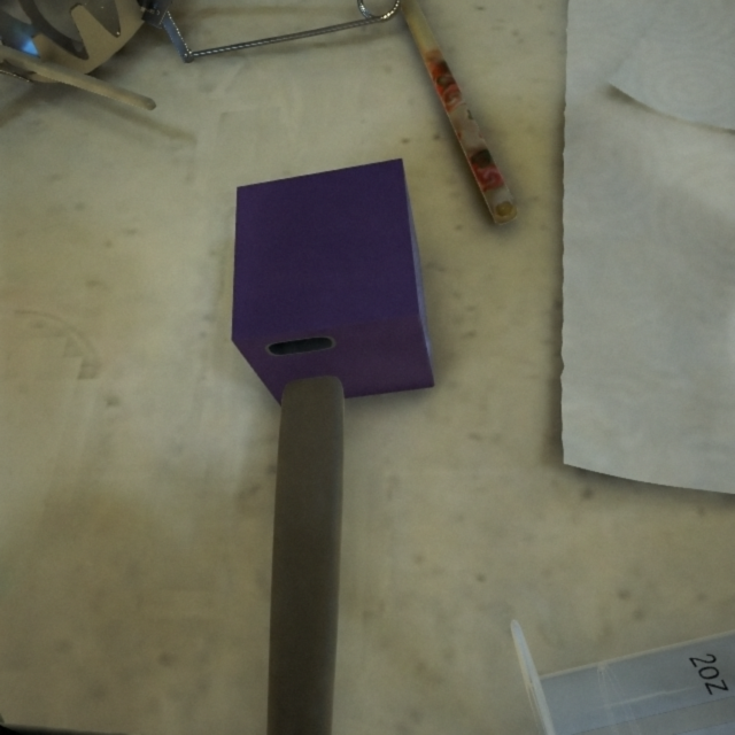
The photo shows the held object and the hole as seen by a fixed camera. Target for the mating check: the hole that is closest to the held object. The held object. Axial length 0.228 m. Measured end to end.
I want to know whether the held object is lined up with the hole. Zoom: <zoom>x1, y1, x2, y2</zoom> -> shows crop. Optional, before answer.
<zoom>220, 290, 560, 630</zoom>
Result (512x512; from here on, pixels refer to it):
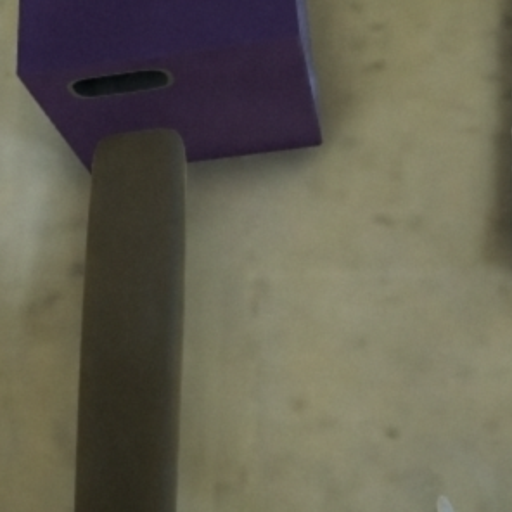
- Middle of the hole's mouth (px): (120, 83)
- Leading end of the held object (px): (140, 135)
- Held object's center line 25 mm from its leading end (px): (134, 273)
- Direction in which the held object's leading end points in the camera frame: [-0.02, -0.78, 0.62]
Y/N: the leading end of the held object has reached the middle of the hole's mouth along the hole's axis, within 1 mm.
No
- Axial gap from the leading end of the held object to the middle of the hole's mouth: 0.0100 m
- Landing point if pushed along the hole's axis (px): (138, 80)
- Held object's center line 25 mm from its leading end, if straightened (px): (144, 287)
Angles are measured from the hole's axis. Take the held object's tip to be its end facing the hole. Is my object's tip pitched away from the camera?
Yes.
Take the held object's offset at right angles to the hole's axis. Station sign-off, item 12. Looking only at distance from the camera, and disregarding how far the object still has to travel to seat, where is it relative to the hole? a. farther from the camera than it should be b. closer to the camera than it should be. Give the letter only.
b
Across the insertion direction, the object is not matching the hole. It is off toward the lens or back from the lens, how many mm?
Toward the lens, 1.1 mm.
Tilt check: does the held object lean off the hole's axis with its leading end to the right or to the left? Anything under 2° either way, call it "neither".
Right
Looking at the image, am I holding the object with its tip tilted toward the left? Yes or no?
No
